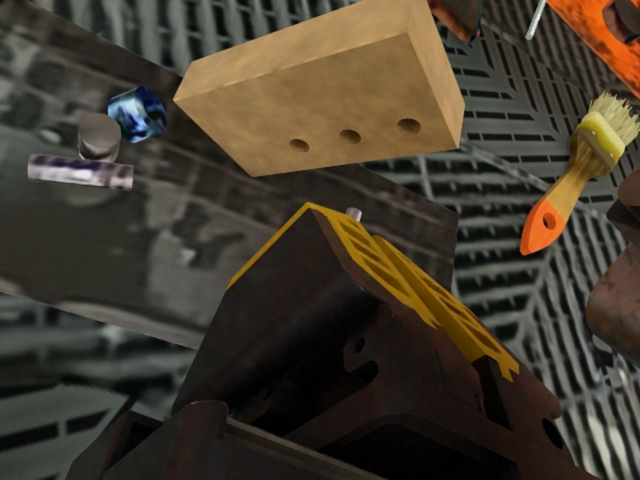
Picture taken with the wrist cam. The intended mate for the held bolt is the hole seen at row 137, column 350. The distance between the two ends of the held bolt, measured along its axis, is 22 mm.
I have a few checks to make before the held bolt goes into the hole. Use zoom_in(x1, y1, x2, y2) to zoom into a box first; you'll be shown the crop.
zoom_in(280, 110, 440, 270)
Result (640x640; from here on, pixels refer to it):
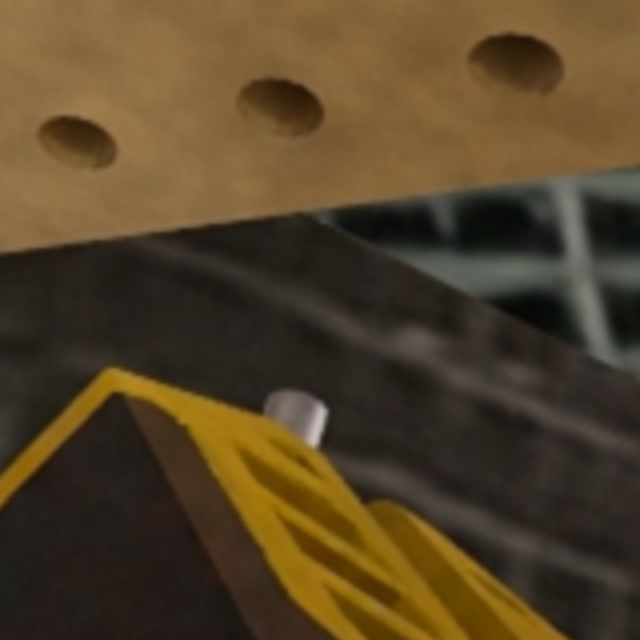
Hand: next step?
Swing the held bolt's tail end 3 deg right and 3 deg farther from the camera, pivoting on its leading end. Shift the held bolt 7.9 mm left and 8.0 mm closer to the camera. Then slide it straight in.
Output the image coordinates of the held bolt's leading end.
(296, 407)
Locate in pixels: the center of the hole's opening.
(280, 108)
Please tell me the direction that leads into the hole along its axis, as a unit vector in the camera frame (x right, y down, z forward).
[0.24, -0.88, 0.42]
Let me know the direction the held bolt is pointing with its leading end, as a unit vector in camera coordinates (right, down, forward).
[0.29, -0.84, 0.46]
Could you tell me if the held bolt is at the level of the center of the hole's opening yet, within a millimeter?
no
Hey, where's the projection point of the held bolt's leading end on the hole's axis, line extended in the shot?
(216, 336)
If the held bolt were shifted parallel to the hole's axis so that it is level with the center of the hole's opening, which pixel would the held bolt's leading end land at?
(352, 184)
